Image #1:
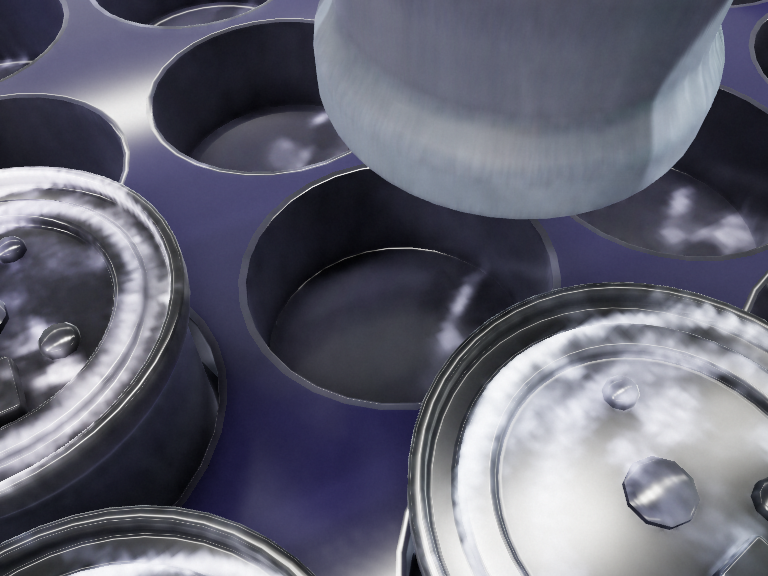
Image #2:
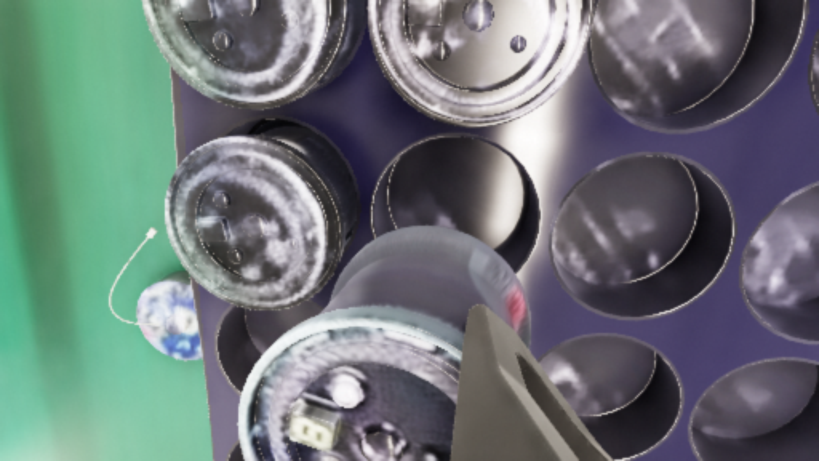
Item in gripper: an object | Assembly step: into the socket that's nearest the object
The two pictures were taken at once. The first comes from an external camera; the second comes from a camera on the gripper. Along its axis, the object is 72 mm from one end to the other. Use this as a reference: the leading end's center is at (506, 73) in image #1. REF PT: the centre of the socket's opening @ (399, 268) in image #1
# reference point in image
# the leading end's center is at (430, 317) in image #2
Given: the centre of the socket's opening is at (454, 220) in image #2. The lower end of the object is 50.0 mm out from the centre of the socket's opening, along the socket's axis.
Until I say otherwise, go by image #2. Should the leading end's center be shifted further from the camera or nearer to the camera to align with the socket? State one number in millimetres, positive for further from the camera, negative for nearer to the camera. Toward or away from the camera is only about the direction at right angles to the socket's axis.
-20.9

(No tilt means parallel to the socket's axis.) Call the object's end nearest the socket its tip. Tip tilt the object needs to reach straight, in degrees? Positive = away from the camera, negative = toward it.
-2°

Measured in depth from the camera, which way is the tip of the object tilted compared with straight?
Away from the camera

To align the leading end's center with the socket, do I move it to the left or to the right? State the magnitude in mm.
right, 3.3 mm

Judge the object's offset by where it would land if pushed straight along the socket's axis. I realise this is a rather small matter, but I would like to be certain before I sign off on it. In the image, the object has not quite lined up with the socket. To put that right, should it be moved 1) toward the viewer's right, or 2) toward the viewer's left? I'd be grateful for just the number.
1

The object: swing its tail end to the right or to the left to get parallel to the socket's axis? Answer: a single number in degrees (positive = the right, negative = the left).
5

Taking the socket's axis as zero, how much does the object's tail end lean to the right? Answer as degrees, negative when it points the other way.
-5

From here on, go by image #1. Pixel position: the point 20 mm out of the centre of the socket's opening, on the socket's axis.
(398, 209)

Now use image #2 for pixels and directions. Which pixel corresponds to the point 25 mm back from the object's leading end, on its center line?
(417, 352)

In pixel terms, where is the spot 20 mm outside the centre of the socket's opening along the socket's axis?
(452, 236)

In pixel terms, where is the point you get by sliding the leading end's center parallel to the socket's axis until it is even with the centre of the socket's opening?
(440, 262)

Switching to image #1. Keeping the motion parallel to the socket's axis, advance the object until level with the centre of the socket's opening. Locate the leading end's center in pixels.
(482, 248)
